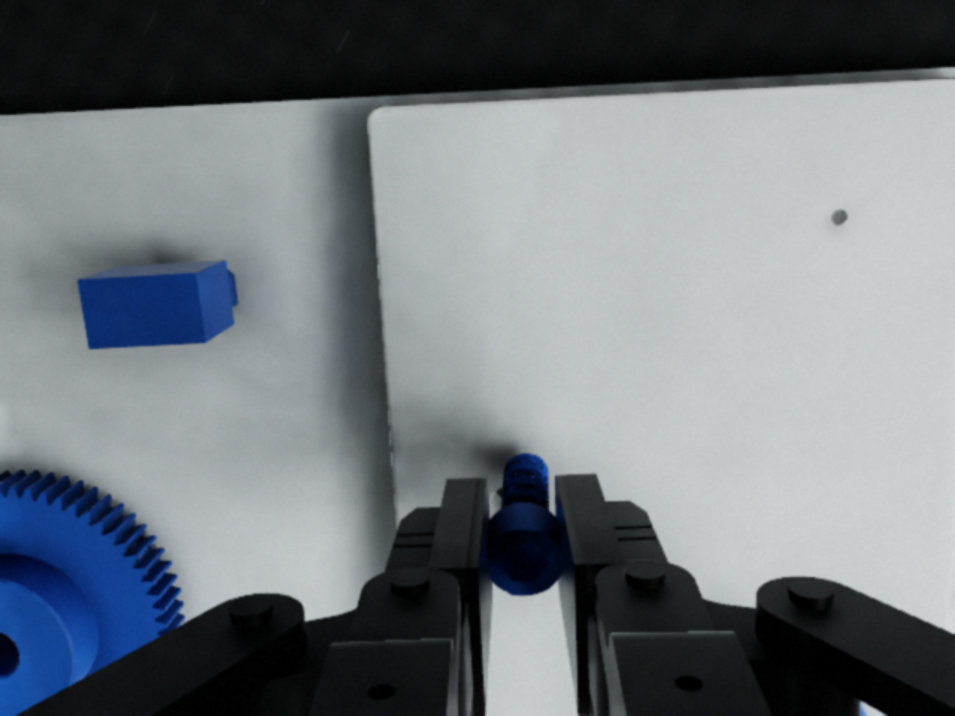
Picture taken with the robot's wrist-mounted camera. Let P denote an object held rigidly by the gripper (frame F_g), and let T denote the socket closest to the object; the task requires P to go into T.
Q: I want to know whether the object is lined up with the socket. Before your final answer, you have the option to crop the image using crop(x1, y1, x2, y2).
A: crop(420, 360, 660, 600)
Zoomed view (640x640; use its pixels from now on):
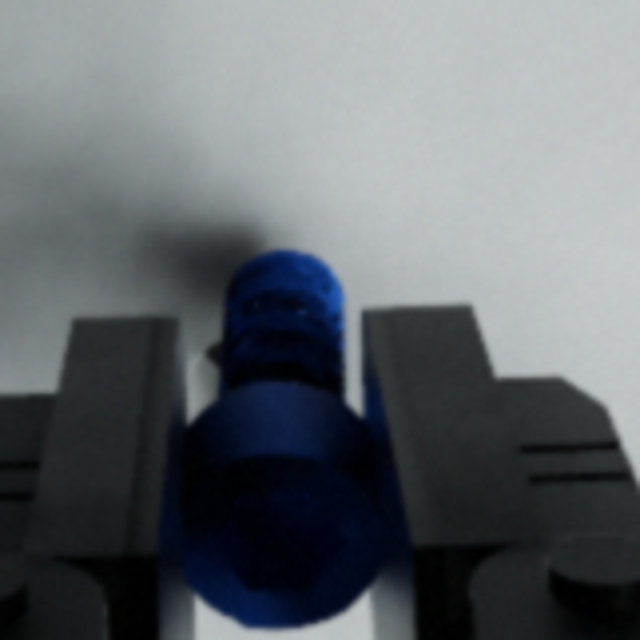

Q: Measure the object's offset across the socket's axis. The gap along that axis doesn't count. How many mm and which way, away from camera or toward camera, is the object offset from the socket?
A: 8.8 mm toward the camera.

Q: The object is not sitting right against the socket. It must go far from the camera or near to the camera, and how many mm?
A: Far from the camera, by 8.8 mm.

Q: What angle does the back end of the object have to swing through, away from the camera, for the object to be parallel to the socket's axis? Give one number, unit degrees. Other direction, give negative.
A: -10

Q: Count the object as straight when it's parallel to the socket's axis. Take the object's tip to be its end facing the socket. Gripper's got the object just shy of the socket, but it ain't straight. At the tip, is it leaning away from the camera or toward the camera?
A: Toward

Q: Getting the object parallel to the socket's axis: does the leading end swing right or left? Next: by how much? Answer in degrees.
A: right, 1°

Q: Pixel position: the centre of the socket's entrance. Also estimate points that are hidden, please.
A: (249, 395)

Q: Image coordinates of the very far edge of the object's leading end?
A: (281, 351)

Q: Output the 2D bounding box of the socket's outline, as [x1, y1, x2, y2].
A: [187, 336, 312, 453]

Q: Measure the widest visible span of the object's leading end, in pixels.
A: 120 px

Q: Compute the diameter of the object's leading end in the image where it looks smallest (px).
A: 103 px

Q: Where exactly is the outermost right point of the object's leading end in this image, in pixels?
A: (344, 303)

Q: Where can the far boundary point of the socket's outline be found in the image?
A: (246, 453)

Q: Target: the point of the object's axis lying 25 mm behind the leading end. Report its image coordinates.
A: (278, 512)

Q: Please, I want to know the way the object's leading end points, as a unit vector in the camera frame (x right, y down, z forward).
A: [0.06, -0.40, 0.91]

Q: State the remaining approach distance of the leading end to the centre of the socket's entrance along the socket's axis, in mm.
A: 3.7 mm

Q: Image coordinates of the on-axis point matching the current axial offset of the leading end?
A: (247, 415)

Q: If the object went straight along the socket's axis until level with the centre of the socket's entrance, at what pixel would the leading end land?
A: (284, 281)
